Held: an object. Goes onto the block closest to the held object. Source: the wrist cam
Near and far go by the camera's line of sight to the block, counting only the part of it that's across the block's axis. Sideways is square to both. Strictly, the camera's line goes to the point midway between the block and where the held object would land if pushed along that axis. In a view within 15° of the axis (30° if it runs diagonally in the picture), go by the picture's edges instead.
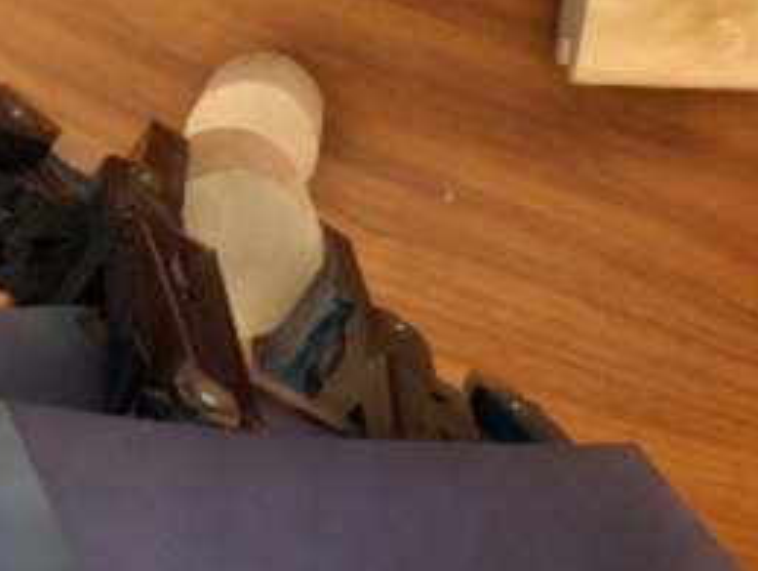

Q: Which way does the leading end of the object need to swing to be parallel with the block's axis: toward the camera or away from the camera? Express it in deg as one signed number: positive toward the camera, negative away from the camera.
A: 6
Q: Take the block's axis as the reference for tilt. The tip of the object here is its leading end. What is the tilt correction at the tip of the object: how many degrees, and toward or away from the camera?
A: 6° toward the camera
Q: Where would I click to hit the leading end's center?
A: (225, 202)
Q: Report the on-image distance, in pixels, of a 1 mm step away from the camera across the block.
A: 4.5
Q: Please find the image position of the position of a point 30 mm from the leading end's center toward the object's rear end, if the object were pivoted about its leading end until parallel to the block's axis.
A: (199, 267)
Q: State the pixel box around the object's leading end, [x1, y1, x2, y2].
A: [145, 126, 306, 275]
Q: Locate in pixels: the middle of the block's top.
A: (250, 146)
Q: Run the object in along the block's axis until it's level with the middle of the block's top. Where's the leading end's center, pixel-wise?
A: (248, 146)
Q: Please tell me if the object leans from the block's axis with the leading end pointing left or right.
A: left
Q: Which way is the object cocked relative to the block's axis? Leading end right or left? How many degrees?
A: left, 7°
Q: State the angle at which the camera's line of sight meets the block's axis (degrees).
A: 18°
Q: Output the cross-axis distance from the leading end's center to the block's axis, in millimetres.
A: 0 mm
